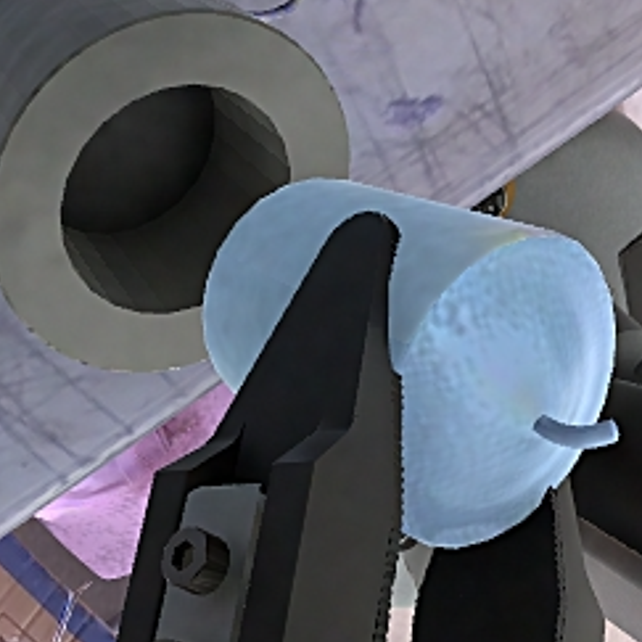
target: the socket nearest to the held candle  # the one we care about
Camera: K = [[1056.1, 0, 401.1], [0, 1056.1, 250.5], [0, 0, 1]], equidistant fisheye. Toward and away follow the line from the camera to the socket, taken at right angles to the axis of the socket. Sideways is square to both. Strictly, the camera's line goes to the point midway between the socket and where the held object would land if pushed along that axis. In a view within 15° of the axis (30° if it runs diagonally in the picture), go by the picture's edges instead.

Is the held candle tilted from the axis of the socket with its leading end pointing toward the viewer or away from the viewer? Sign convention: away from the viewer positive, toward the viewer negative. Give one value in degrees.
2
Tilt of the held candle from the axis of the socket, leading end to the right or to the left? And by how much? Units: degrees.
11° left
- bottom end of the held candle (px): (301, 293)
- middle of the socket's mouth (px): (179, 203)
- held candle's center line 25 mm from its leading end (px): (419, 352)
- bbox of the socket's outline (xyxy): [60, 83, 290, 313]
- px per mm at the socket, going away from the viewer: 5.1
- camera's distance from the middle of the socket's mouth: 17.5 cm
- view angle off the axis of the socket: 32°
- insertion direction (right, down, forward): [-0.53, -0.43, 0.73]
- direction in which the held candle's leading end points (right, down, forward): [-0.64, -0.26, 0.72]
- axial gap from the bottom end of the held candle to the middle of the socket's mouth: 36.2 mm
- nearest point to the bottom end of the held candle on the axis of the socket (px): (276, 306)
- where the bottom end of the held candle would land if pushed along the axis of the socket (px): (201, 193)
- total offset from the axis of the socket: 4.0 mm
